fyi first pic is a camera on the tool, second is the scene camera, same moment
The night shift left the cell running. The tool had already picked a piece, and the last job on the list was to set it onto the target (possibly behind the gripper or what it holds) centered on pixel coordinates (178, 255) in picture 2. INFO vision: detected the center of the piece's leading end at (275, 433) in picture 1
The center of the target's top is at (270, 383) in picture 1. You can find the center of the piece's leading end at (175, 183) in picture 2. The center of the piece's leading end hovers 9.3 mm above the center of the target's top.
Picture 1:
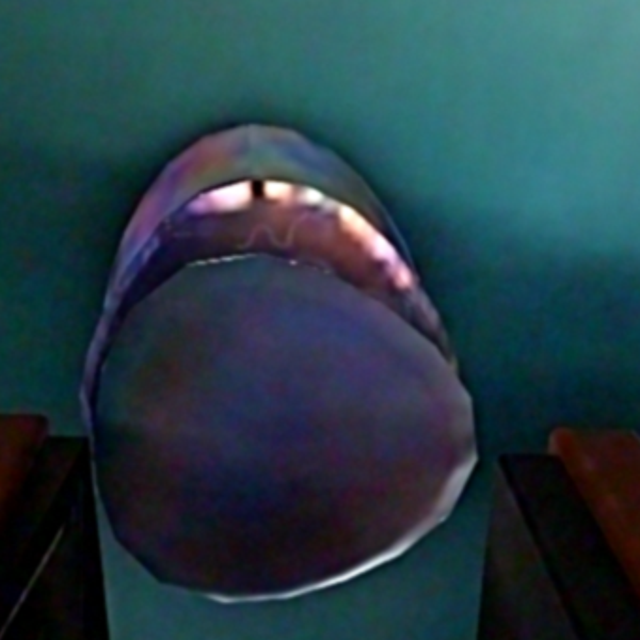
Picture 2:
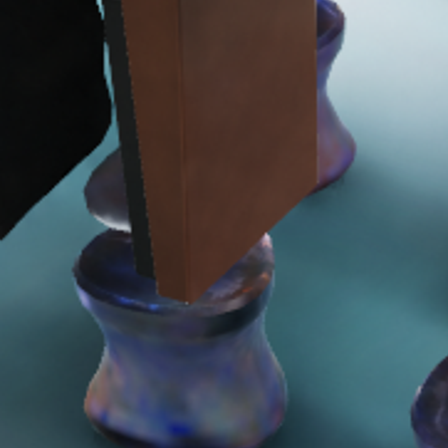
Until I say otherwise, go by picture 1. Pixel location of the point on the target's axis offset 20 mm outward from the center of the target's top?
(283, 540)
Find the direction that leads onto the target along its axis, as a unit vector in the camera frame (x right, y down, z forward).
[-0.08, -0.32, 0.94]
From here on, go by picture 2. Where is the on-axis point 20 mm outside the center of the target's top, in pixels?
(164, 105)
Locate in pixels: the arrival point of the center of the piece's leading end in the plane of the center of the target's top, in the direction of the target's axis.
(182, 252)
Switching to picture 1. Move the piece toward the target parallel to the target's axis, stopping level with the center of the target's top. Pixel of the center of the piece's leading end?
(270, 372)
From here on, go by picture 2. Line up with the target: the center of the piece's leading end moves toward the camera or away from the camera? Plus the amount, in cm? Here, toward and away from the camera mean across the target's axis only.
toward, 0.1 cm
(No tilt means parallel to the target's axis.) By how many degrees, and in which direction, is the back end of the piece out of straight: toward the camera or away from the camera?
3.4°, toward the camera
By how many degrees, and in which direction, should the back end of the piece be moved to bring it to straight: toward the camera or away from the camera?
3.4°, away from the camera
